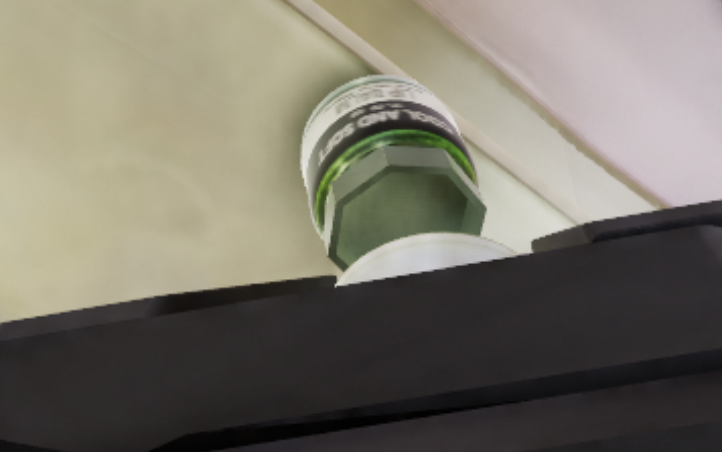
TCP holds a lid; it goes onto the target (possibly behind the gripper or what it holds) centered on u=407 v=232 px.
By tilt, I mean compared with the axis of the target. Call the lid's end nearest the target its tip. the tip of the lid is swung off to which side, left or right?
right

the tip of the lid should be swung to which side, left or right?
left

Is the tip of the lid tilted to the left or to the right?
The tip is tilted to the right.

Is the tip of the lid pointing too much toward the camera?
Yes

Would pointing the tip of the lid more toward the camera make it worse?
Yes

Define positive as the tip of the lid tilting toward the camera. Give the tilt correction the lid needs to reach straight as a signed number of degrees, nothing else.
-5
